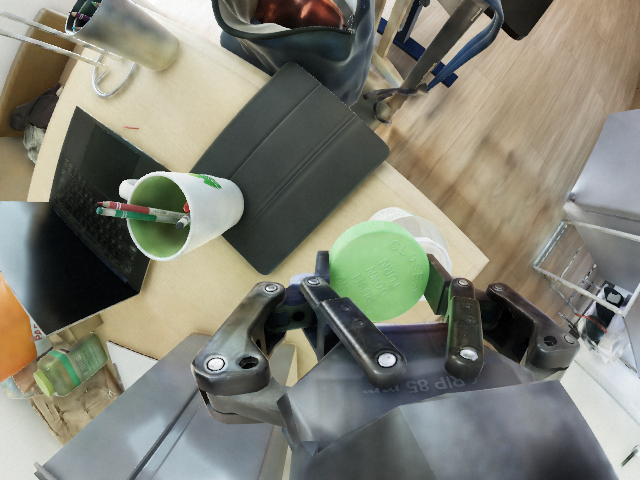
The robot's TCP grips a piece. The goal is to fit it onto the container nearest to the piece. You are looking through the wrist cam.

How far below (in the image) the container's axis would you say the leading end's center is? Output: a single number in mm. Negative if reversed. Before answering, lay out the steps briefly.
Leading end at [374, 265], container at [422, 272]
Gap along the axis ≈ 47.7 mm
Pushed straight on, it lands at [368, 248]
Its miss has a component of 23.5 px toward the top of the picture
Scale that way ≈ 1.21 px/mm
Offset = 23.5 / 1.21 = 19.4 mm
Answer: -19.4

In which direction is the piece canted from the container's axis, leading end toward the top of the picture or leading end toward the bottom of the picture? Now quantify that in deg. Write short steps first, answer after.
Leading end at [374, 265]
10 mm back along its center line: [377, 273]
If it were straight, that would be at [376, 270]
The difference has a component of 2.6 px toward the bottom of the picture
At about 1.63 px/mm, that's 2.6 / 1.63 = 1.6 mm
Its back end leans asin(1.6 / 10) = 9° that way, so its leading end points toward the top of the picture
Answer: 9° up

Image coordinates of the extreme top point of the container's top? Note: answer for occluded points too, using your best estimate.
[425, 240]

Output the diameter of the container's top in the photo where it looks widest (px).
64

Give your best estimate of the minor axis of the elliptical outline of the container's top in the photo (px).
57

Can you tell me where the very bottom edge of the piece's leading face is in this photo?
[371, 305]

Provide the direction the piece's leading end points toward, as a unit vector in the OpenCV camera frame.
[0.03, -0.35, 0.93]
